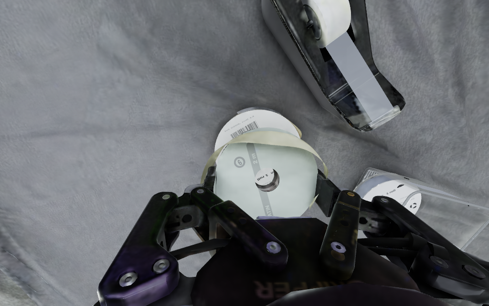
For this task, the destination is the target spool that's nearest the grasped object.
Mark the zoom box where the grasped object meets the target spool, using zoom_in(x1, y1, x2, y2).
zoom_in(150, 50, 350, 250)
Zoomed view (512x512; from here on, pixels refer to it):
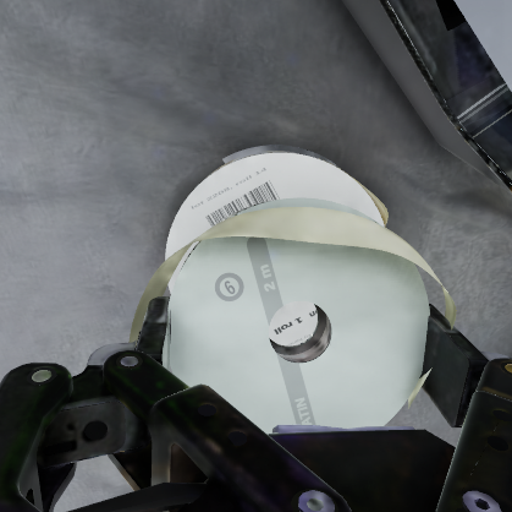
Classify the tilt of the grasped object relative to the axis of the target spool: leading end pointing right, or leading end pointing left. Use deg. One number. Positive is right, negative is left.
-6
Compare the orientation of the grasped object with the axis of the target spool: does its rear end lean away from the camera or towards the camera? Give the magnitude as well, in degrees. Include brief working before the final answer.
Leading end at (289, 318)
30 mm back along its center line: (306, 340)
If it were straight, that would be at (303, 366)
The difference has a component of 21.9 px towards the camera
At about 2.93 px/mm, that's 21.9 / 2.93 = 7.5 mm
Its rear end leans asin(7.5 / 30) = 14° that way, so its leading end points away from the camera
So: 14° towards
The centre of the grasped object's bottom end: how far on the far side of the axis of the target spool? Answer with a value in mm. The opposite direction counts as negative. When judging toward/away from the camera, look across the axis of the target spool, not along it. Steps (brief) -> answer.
Leading end at (289, 318), target spool at (277, 267)
Gap along the axis ≈ 45.9 mm
Pushed straight on, it lands at (275, 268)
Its miss has a component of 0.4 px away from the camera
Scale that way ≈ 2.1 px/mm
Offset = 0.4 / 2.1 = 0.2 mm
So: +0.2
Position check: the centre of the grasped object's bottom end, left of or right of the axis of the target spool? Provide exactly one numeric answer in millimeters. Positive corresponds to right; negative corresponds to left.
-0.9
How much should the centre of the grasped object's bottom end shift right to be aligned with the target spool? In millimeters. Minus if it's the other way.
+0.9
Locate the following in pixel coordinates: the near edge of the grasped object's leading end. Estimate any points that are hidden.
(253, 204)
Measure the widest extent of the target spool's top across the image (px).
225
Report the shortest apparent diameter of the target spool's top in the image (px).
209
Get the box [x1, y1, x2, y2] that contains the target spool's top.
[166, 152, 388, 363]
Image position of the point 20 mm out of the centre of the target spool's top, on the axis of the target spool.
(283, 286)
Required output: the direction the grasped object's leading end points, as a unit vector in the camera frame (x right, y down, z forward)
[-0.07, -0.11, 0.99]
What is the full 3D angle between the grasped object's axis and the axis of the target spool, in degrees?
16
